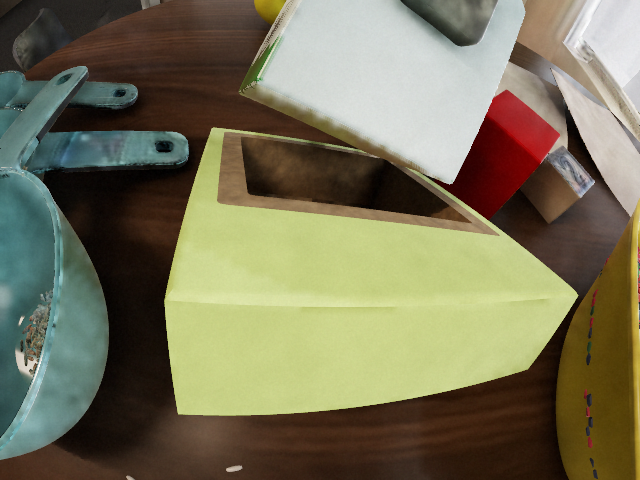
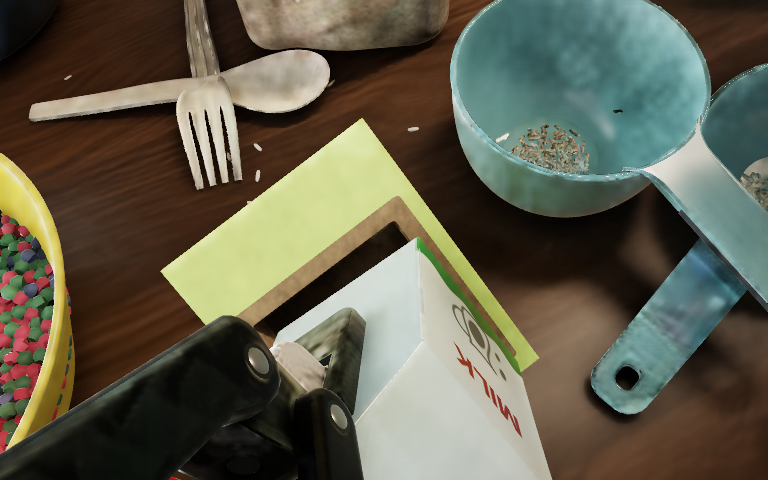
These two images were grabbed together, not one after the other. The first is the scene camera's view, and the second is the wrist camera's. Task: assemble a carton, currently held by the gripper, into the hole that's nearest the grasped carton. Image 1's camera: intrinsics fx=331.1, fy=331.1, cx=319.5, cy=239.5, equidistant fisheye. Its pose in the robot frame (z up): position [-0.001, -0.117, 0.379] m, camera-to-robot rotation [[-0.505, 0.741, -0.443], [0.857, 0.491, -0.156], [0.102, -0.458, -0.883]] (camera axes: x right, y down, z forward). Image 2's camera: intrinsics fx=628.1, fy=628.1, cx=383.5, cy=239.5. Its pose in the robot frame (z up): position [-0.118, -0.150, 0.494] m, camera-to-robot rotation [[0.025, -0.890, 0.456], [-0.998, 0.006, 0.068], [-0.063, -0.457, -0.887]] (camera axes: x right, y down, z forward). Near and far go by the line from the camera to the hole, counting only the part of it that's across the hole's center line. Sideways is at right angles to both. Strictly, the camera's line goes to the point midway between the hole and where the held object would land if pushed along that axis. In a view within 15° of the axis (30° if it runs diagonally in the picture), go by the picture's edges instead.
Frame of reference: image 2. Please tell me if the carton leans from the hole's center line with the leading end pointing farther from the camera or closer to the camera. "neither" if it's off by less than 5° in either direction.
closer
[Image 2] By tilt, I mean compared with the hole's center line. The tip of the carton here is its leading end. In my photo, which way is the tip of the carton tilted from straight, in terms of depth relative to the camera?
Toward the camera
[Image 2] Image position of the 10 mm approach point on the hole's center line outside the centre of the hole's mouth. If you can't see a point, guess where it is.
[379, 350]
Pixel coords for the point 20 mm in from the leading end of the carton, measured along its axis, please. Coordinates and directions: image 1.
[360, 65]
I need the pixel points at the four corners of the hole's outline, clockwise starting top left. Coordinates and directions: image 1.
[240, 135], [386, 159], [473, 223], [247, 195]
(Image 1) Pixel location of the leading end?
[329, 129]
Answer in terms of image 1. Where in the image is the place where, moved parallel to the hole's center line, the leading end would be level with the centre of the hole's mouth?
[321, 164]
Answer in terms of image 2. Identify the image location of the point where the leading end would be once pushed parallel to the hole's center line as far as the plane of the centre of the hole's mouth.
[394, 337]
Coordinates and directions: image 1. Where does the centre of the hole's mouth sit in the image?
[341, 170]
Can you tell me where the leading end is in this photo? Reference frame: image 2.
[398, 347]
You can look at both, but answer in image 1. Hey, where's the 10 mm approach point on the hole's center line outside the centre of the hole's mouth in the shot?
[350, 135]
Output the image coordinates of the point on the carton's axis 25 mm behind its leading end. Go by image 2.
[398, 399]
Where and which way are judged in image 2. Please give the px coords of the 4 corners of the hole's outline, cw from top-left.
[251, 327], [394, 218], [495, 353], [358, 457]
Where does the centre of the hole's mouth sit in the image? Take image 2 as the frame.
[376, 340]
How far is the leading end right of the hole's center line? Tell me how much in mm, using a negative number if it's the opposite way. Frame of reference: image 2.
5.6
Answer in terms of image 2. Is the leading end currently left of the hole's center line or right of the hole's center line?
right
